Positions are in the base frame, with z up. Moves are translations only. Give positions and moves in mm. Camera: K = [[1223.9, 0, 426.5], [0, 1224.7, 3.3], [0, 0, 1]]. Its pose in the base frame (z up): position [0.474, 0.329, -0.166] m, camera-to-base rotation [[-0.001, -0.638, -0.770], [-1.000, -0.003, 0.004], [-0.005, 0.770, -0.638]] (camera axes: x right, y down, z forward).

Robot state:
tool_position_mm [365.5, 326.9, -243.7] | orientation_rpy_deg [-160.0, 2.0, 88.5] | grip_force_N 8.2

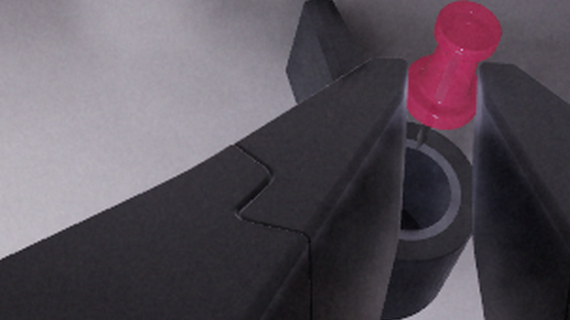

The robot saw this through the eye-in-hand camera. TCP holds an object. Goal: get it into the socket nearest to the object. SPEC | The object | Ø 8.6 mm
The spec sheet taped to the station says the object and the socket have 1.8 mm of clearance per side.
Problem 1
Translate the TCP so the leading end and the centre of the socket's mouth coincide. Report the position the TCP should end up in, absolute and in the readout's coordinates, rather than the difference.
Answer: [350.6, 328.6, -247.8]
